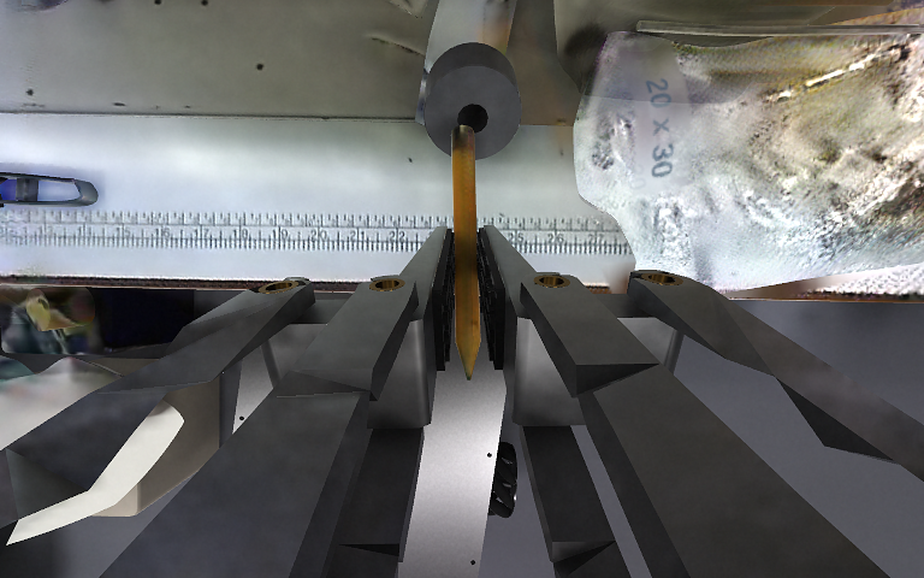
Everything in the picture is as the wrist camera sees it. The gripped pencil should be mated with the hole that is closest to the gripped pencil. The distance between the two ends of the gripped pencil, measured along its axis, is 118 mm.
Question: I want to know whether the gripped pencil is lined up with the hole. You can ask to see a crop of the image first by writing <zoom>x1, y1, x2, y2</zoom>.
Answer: <zoom>420, 80, 560, 220</zoom>
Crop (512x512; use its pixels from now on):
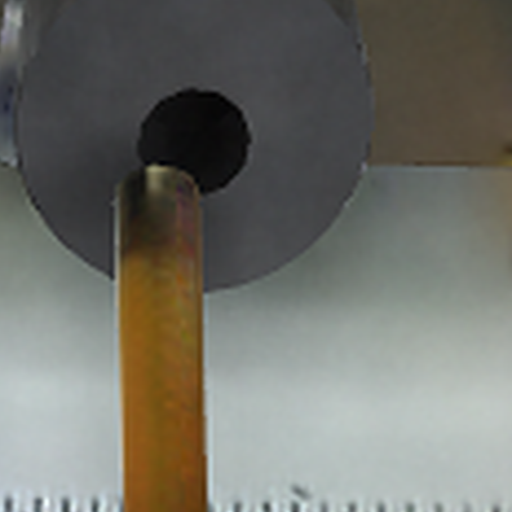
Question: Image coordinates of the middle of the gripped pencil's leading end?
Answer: (156,189)
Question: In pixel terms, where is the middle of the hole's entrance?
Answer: (193,145)
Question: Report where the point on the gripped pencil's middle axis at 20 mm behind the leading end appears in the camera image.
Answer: (160,318)
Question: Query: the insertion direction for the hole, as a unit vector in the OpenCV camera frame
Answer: [-0.02, -0.87, 0.49]
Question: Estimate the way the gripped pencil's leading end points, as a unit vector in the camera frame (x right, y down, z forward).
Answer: [-0.02, -0.97, 0.23]
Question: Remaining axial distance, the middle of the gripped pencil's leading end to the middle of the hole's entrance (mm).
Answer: 8.7 mm
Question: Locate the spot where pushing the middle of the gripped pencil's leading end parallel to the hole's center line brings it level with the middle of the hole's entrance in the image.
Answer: (155,151)
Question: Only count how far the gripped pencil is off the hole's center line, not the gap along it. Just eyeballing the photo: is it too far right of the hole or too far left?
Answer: It's too far left.
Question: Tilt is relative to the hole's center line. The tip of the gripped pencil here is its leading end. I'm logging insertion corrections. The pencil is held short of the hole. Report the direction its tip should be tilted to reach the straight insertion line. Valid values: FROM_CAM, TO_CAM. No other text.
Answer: FROM_CAM
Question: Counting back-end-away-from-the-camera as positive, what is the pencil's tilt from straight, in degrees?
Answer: 15 degrees
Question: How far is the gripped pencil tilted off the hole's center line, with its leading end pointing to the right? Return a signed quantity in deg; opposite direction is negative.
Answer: 1
